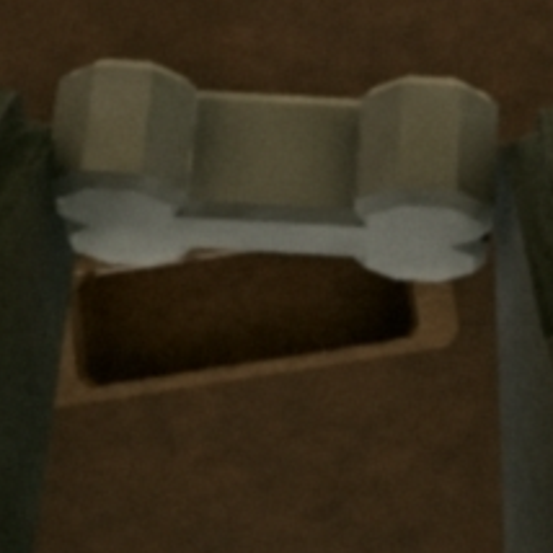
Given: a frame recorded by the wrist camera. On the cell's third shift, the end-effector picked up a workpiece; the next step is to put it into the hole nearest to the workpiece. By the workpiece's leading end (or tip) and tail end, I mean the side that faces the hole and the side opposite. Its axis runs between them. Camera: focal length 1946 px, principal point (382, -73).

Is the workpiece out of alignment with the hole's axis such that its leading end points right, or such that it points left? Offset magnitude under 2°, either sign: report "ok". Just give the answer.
ok
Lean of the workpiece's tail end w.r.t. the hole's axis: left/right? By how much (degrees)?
Left, 1°
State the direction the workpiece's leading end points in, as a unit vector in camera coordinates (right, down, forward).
[-0.02, 0.49, 0.87]
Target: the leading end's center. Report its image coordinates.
(279, 215)
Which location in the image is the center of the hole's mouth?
(243, 306)
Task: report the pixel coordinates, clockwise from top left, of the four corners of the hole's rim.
(64, 274), (404, 223), (421, 337), (78, 390)
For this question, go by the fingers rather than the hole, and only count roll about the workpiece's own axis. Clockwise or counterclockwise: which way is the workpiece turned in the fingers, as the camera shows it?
clockwise
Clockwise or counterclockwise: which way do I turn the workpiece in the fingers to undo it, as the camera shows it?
counterclockwise
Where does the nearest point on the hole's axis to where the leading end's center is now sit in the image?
(233, 299)
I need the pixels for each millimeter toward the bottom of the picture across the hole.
10.6
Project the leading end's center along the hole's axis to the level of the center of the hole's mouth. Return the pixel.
(280, 237)
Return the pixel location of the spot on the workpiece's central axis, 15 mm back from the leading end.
(274, 139)
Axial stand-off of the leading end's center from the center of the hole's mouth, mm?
Hard to tell when looking along the axis: about 23 to 43 mm. A side view would settle it.
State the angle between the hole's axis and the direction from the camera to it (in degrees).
1°
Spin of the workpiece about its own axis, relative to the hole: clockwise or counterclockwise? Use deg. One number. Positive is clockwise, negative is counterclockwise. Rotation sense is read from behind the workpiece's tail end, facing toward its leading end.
12
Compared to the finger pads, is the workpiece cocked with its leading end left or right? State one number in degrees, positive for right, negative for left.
-1
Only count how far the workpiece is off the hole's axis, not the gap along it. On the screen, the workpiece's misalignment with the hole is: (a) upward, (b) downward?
(a) upward
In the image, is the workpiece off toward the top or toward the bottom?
Top
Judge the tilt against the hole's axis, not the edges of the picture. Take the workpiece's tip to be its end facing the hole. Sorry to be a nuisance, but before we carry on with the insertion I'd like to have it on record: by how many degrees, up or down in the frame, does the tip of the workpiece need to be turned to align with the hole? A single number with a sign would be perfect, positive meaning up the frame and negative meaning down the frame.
+18°
